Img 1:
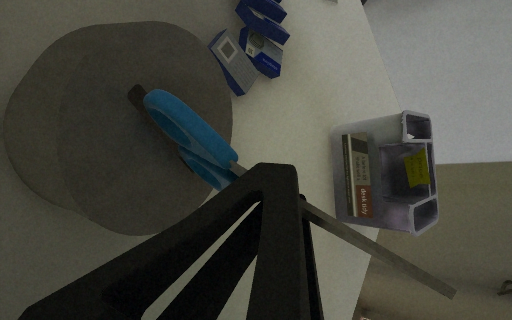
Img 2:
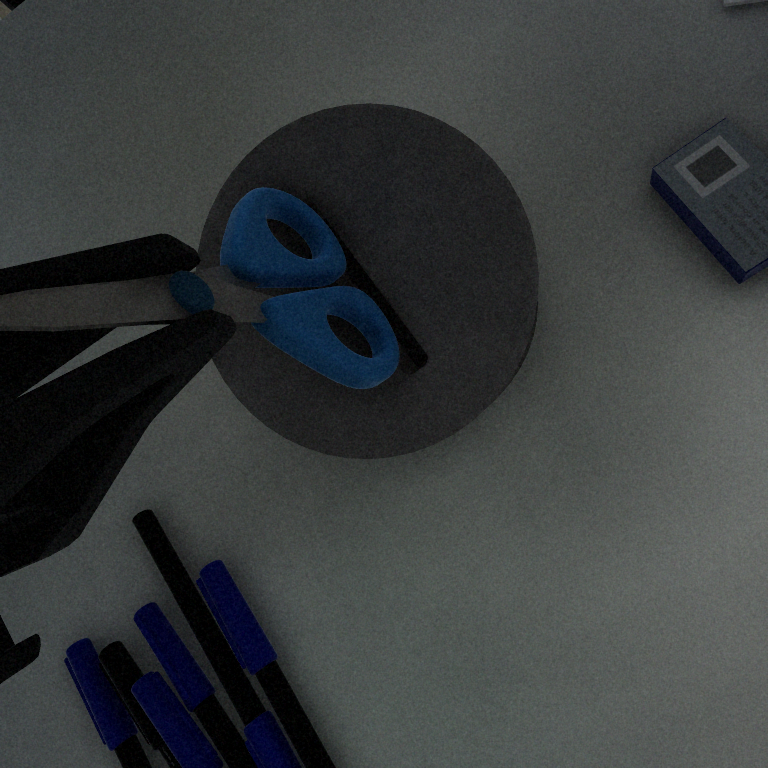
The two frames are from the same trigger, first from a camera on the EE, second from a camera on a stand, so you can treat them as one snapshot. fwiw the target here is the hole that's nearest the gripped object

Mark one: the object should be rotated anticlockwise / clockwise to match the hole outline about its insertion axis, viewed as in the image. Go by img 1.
anticlockwise
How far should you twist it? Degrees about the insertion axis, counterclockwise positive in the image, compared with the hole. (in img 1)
+4
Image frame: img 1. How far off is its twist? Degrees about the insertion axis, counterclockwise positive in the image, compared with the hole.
-4
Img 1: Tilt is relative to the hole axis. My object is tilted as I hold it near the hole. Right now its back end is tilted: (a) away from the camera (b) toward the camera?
b
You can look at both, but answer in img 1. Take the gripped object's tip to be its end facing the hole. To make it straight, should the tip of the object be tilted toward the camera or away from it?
The tip should be tilted 12° toward the camera.
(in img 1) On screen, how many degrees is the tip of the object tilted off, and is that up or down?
10°, up
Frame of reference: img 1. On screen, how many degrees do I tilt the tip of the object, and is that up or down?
10°, down
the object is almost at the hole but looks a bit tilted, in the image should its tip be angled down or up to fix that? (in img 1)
its tip should be angled down.
